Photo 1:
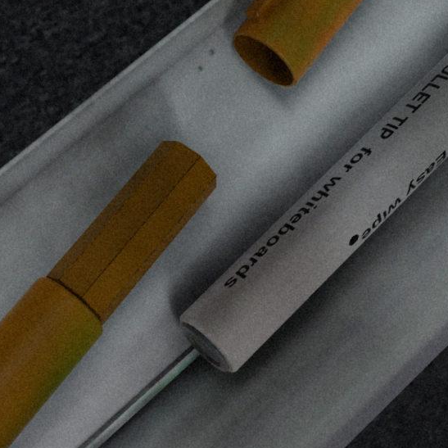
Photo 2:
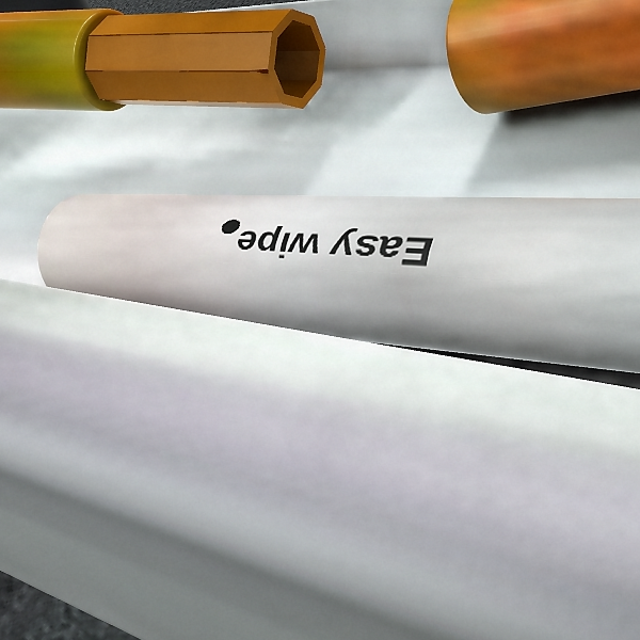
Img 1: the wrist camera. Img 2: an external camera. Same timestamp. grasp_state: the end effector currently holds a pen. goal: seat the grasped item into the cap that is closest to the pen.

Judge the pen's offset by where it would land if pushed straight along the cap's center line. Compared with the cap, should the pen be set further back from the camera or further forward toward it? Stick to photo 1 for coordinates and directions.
Further back

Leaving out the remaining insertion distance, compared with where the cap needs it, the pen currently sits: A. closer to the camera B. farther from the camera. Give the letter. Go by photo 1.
A

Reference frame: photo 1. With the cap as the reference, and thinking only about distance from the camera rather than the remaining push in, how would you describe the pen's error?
Closer to the camera than the target

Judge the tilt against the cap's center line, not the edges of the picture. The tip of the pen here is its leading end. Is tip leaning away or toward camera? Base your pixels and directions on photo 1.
away

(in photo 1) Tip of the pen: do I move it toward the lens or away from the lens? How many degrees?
Toward the lens, 9°

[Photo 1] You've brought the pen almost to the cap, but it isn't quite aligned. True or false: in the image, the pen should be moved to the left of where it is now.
True

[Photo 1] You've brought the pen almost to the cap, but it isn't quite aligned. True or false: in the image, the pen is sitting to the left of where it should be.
False

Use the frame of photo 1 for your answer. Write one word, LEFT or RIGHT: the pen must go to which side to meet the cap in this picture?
LEFT
